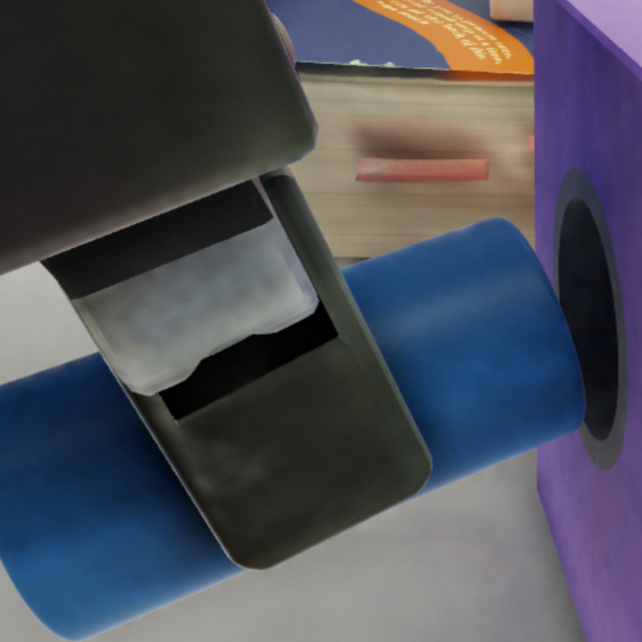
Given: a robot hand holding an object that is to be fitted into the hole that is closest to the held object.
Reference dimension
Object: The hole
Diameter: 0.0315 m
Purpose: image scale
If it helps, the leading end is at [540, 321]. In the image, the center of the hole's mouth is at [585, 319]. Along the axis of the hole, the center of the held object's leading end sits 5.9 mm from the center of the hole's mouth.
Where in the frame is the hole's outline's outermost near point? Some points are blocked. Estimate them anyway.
[615, 316]
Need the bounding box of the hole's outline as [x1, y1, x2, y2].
[558, 197, 618, 440]
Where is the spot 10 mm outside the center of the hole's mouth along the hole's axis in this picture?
[508, 327]
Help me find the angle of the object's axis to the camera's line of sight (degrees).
78
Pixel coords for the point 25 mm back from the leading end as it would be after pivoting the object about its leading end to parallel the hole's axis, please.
[336, 343]
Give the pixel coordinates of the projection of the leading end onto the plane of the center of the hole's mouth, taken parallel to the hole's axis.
[584, 316]
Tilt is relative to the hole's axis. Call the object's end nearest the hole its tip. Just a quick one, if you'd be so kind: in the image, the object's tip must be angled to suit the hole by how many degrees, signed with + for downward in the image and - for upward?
+14°
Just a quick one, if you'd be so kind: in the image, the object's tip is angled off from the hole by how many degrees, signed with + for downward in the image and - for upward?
-14°
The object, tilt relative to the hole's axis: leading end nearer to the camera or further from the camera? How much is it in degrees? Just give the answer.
3 deg further
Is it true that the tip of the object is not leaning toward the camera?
Yes
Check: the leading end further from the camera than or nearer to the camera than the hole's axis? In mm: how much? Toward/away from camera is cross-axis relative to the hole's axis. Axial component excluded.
0.1 mm further
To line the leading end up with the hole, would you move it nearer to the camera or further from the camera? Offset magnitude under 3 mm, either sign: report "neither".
neither
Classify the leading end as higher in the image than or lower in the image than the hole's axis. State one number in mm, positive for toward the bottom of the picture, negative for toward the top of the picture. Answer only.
-0.3
